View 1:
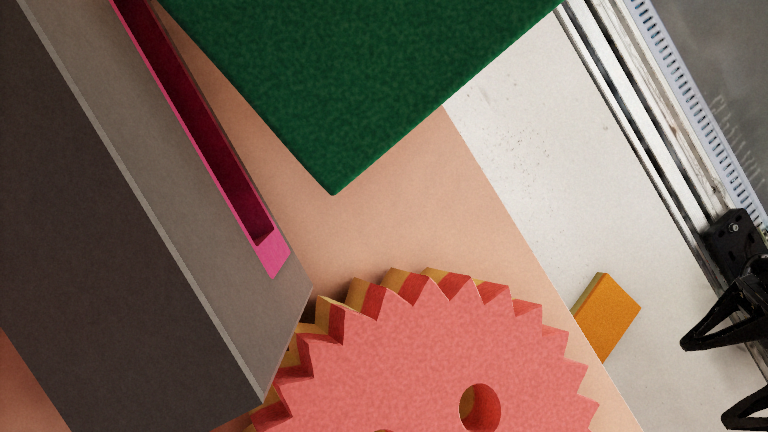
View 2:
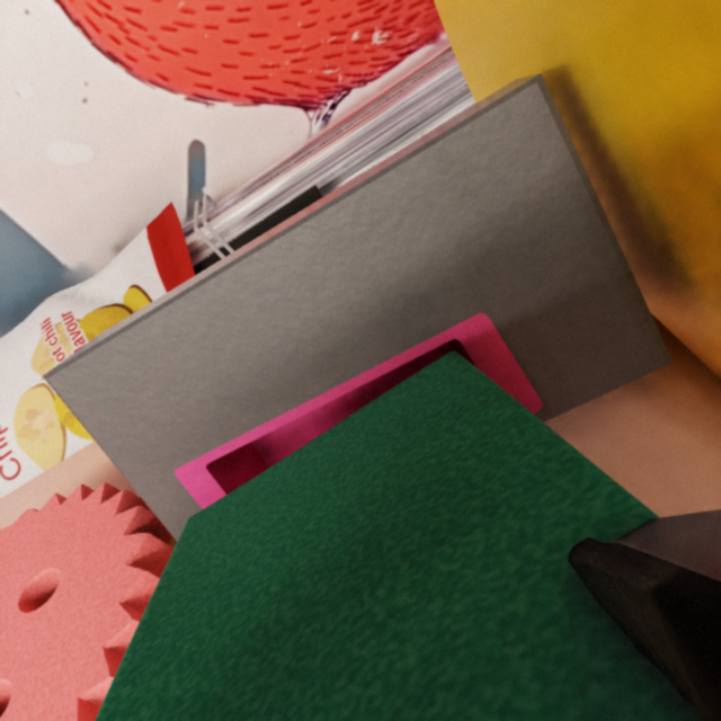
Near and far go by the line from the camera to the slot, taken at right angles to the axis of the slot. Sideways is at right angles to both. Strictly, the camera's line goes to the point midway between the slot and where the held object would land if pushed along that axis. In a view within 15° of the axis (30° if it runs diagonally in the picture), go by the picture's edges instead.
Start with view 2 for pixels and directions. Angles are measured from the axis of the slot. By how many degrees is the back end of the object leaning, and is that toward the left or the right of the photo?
6°, toward the right.

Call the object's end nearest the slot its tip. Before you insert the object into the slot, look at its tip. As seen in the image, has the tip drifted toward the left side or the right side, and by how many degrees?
The left side, 6 degrees

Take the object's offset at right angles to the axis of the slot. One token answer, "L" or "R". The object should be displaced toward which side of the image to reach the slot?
L

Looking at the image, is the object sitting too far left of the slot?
No

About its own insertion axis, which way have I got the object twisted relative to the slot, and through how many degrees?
Counterclockwise, through 2 degrees.

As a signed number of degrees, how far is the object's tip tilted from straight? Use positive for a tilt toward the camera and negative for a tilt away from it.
-12°

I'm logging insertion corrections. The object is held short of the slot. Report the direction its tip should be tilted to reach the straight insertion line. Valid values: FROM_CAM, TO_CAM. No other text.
TO_CAM

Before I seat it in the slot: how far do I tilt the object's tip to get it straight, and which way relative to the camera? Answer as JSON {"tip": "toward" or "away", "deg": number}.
{"tip": "toward", "deg": 12}
